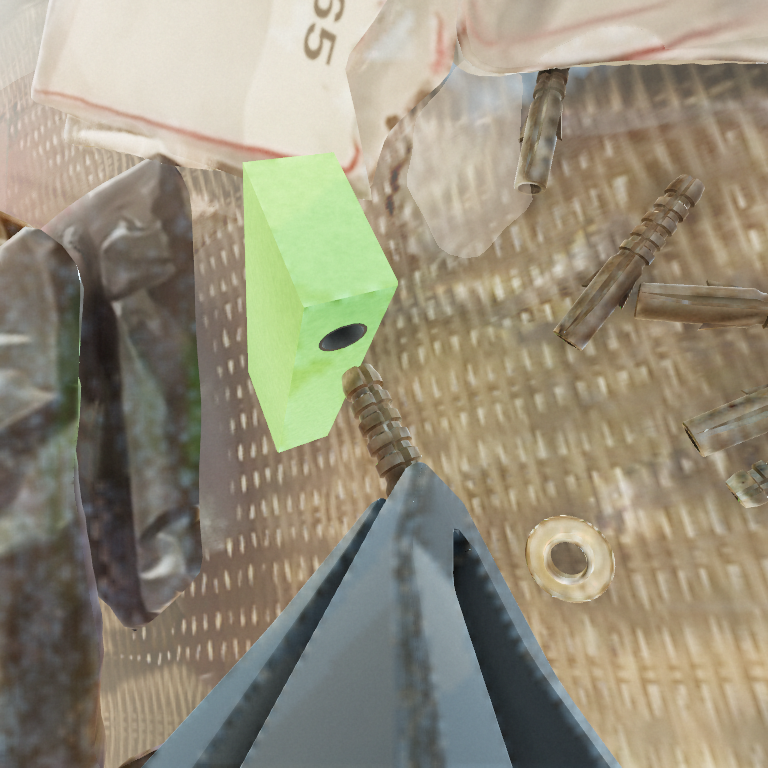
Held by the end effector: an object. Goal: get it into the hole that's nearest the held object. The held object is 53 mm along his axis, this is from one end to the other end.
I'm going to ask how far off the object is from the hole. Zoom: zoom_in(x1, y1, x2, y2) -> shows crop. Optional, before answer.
zoom_in(240, 310, 460, 530)
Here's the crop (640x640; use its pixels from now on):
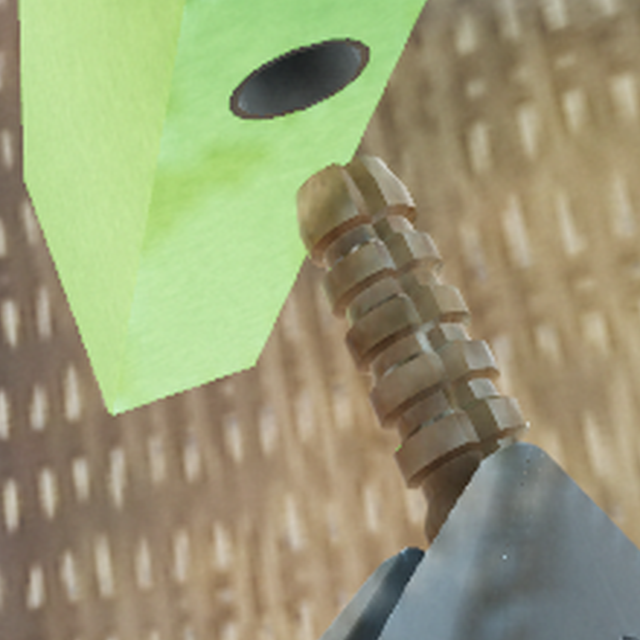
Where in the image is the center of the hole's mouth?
[300, 80]
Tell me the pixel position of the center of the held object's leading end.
[337, 179]
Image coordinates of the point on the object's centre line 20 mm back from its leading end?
[447, 412]
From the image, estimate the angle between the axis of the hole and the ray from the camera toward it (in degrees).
67°
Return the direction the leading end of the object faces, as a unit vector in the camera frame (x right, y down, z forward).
[-0.41, -0.83, 0.37]
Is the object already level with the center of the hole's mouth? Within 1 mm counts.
No
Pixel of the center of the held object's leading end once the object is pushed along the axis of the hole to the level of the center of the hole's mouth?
[301, 97]
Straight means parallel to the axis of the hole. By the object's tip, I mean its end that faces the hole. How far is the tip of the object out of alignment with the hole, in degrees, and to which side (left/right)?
2 degrees, left
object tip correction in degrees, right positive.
2
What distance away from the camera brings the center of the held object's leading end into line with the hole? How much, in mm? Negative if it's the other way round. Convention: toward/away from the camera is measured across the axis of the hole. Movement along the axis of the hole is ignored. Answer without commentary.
-3
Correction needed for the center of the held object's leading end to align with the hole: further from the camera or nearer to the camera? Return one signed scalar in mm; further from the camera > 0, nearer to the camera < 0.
-3
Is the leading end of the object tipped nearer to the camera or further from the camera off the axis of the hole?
Further
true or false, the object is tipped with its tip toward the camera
false
